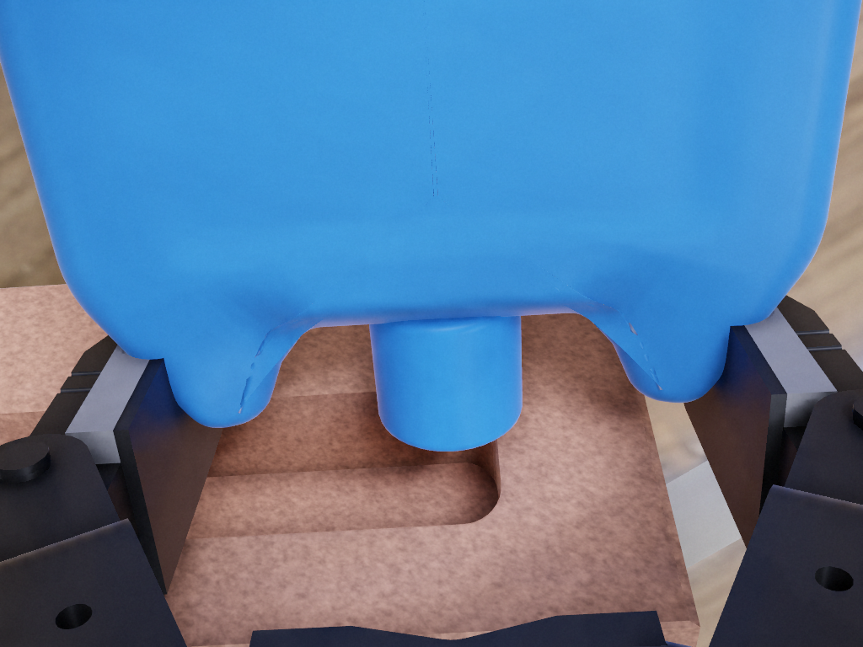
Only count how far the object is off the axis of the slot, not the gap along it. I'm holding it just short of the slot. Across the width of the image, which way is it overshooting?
To the right.
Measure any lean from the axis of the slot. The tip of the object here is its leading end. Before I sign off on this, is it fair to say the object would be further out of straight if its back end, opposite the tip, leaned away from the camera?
Yes
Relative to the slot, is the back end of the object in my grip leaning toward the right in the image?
Yes
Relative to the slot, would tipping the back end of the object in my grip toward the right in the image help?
No
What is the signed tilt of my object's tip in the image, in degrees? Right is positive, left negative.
-3.1°
